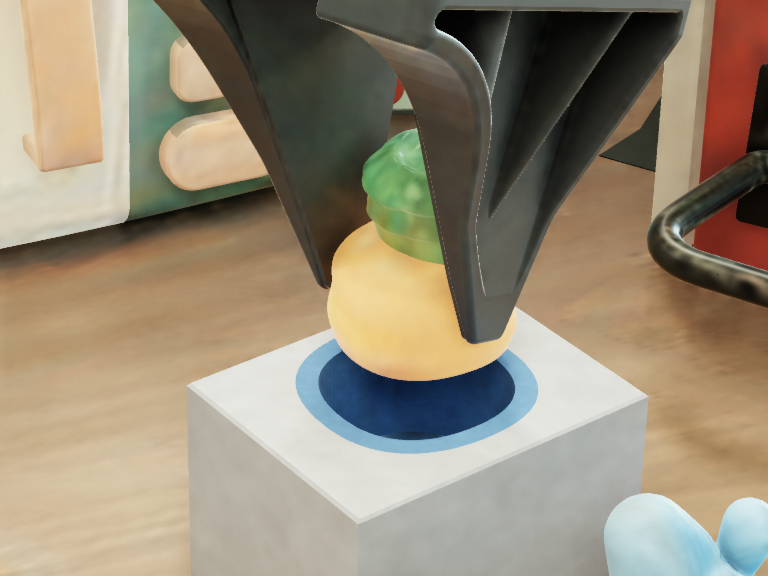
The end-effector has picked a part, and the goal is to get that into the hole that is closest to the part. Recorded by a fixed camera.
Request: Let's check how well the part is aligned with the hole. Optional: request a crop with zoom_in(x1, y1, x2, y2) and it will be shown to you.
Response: zoom_in(130, 110, 550, 530)
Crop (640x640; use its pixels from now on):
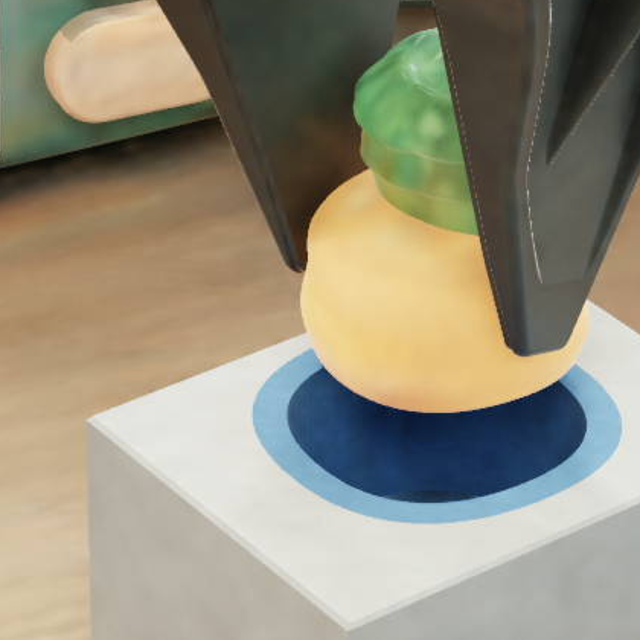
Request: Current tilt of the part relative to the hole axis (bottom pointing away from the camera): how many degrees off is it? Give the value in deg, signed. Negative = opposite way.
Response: -0.8
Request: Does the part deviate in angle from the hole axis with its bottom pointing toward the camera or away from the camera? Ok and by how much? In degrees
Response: toward, 0.8°
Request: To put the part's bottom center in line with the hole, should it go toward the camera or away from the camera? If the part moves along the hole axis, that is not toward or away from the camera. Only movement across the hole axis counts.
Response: toward
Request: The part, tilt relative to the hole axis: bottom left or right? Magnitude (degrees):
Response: left, 1.4°
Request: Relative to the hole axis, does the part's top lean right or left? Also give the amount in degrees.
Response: right, 1.4°
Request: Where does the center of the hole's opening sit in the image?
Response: (435, 417)
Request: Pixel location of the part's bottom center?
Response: (441, 343)
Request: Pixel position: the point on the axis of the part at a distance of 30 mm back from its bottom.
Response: (452, 150)
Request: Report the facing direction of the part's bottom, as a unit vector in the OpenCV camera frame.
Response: [-0.04, 0.86, 0.51]
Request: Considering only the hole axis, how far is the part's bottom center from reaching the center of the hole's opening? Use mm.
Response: 6.0 mm
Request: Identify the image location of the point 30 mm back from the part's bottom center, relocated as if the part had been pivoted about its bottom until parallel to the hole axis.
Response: (447, 151)
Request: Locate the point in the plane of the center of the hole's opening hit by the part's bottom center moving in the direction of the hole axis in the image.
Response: (440, 379)
